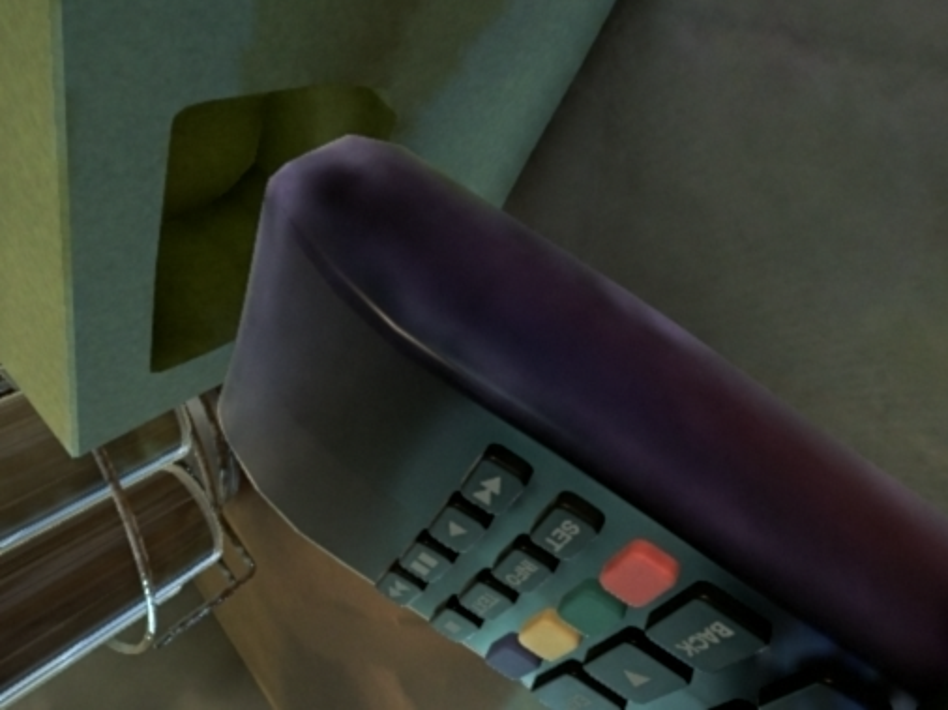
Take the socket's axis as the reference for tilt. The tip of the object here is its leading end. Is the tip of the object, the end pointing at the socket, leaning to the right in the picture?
No
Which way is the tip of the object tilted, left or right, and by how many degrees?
Left, 13 degrees
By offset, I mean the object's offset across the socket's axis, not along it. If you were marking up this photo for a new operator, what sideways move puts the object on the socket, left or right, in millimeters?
Right, 3.5 mm
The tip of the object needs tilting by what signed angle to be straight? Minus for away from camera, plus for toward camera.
-9°
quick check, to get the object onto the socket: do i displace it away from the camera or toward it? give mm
away from the camera, 3.6 mm
